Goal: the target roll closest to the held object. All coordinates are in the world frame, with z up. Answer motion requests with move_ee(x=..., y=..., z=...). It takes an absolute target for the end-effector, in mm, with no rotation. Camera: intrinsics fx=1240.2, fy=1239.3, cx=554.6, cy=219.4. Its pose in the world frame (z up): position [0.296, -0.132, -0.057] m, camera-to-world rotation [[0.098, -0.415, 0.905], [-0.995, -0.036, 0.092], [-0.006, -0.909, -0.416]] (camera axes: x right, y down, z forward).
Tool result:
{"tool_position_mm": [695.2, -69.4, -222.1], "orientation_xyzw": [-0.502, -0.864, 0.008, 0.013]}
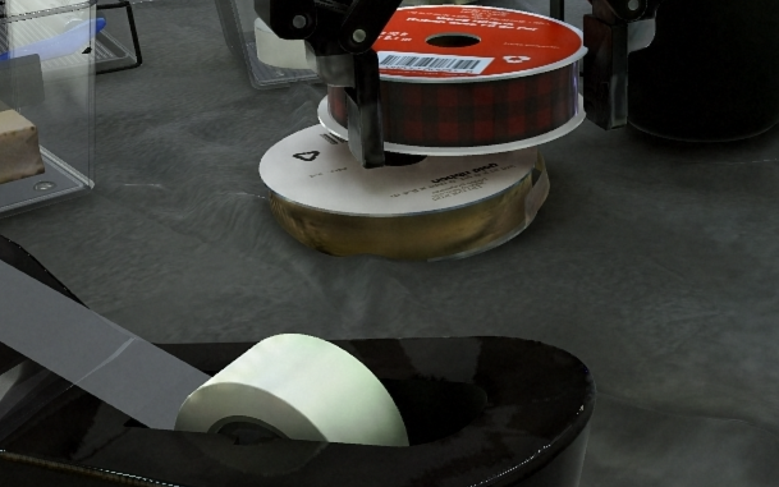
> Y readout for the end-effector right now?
-69.4
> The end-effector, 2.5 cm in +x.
move_ee(x=720.2, y=-69.4, z=-222.1)
